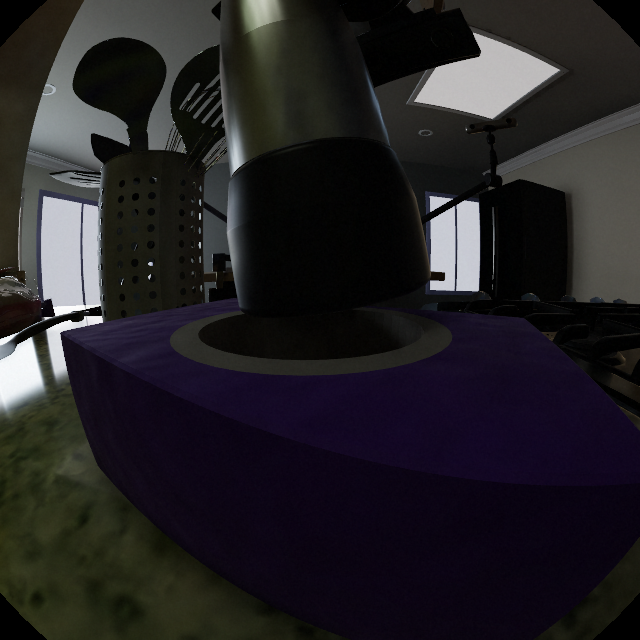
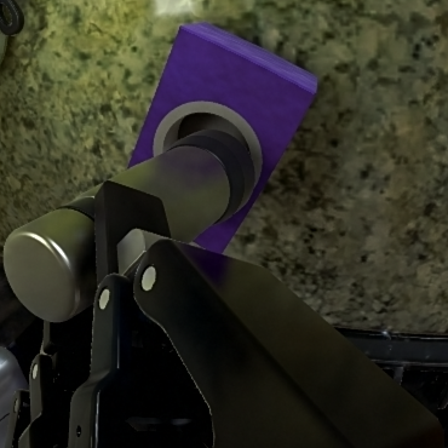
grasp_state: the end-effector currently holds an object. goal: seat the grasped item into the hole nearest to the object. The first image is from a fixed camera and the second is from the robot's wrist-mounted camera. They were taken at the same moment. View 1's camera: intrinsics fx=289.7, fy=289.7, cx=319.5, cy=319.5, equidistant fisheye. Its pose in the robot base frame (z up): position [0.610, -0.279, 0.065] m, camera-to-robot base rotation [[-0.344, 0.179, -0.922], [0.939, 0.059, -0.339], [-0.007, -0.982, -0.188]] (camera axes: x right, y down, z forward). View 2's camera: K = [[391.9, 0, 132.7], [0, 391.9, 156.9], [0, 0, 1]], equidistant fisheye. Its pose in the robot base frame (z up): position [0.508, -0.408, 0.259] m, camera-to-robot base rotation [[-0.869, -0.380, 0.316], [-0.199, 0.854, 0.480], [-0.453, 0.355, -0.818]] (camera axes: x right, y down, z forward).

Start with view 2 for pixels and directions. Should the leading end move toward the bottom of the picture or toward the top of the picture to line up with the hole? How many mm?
Up, 5.6 mm

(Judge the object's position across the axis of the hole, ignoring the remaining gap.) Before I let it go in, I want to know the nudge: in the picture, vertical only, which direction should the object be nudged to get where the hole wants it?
Up

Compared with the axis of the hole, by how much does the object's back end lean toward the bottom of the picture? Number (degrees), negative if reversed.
-9

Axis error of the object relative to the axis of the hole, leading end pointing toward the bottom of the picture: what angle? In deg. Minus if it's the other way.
+9

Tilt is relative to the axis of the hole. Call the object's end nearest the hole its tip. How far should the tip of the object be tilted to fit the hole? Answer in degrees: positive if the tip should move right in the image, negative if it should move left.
-5°

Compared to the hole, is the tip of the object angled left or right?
Right.

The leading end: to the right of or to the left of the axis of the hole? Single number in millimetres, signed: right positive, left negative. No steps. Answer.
+7.6
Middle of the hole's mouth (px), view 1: [310, 324]
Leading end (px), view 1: [335, 290]
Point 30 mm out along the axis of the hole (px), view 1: [309, 204]
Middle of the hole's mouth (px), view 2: [205, 157]
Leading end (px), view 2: [213, 173]
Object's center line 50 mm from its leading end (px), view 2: [175, 196]
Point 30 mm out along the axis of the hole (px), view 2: [188, 177]
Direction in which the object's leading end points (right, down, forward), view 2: [0.53, -0.18, 0.83]
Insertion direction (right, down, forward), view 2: [0.45, -0.35, 0.82]
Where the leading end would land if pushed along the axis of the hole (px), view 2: [216, 168]
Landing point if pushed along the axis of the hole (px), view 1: [335, 319]
